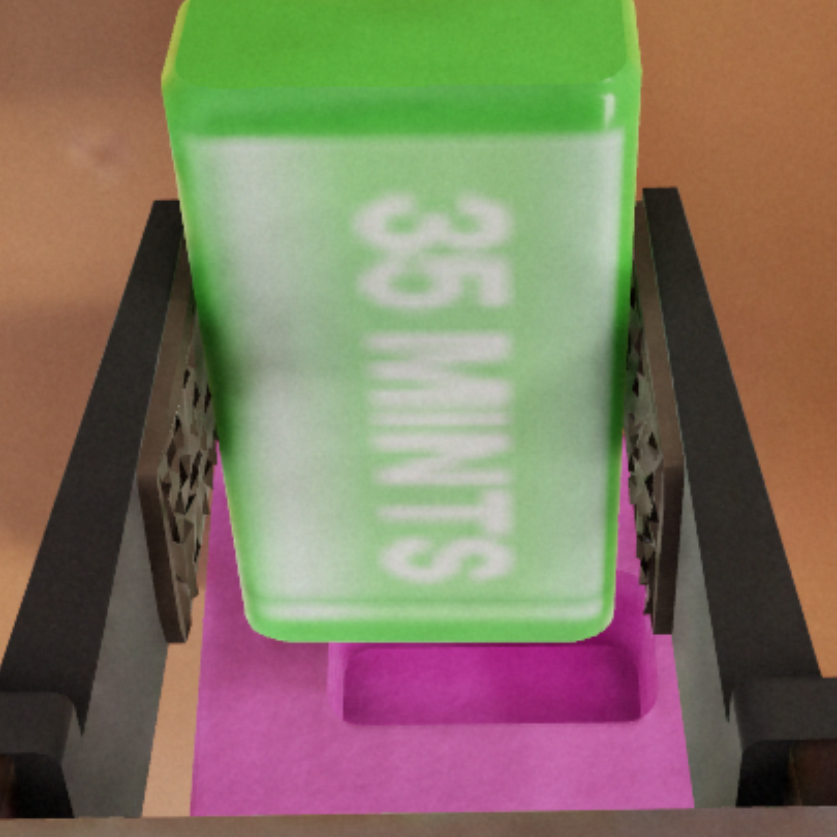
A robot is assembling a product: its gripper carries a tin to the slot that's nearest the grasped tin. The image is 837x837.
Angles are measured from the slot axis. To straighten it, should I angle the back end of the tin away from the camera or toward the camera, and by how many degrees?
Toward the camera, 16 degrees

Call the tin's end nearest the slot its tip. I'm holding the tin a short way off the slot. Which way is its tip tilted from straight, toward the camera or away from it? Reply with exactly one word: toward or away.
toward

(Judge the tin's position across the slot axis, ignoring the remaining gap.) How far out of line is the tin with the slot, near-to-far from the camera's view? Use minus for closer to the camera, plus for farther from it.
-5 mm

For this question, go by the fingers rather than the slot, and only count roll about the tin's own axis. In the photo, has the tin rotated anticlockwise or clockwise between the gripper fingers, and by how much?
It has rotated 2° clockwise between the fingers.

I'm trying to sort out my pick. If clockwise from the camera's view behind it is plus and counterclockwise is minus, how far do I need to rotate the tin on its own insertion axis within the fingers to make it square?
-2°

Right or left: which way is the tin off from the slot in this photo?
It's off to the left.

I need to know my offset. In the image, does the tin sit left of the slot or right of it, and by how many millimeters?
Left of it, 8 mm

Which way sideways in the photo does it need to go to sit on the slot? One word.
right
